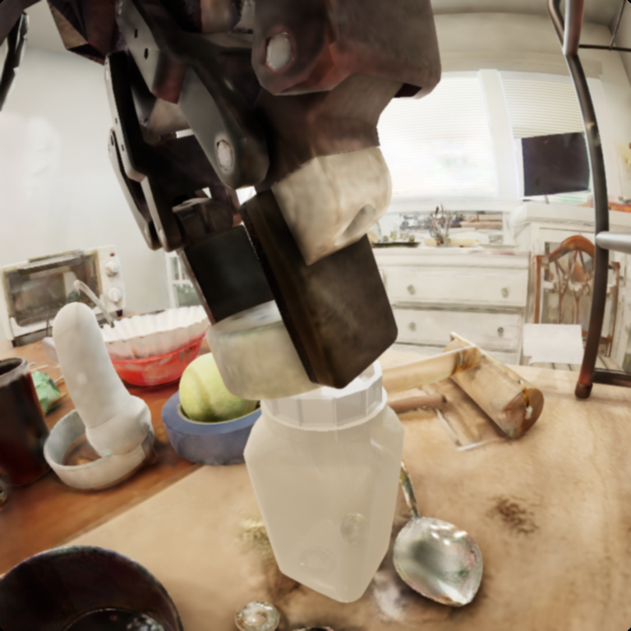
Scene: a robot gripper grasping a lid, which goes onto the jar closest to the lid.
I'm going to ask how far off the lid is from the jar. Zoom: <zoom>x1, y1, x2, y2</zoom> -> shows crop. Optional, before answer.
<zoom>130, 230, 440, 540</zoom>
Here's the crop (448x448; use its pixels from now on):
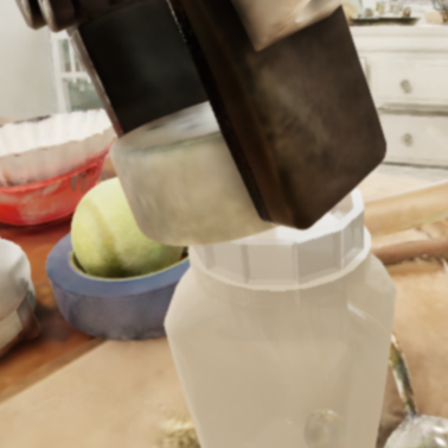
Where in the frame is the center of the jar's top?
(276, 201)
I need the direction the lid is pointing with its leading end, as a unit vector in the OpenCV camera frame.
[0.28, 0.94, 0.20]
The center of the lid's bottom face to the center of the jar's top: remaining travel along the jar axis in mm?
5.4 mm
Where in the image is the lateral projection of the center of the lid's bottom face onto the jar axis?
(274, 176)
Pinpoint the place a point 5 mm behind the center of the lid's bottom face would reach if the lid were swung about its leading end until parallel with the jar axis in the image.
(242, 166)
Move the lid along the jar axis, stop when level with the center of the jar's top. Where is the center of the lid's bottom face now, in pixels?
(247, 219)
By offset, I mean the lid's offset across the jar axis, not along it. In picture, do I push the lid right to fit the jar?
Yes
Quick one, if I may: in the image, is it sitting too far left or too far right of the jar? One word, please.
left
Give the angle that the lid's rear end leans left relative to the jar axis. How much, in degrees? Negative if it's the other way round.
12.0
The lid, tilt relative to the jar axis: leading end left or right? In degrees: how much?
12.0 degrees right
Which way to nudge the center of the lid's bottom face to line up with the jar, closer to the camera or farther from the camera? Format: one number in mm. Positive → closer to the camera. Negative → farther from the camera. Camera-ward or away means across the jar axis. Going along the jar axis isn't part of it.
-6.7
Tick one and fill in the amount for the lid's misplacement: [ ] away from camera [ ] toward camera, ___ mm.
Toward camera, 6.7 mm
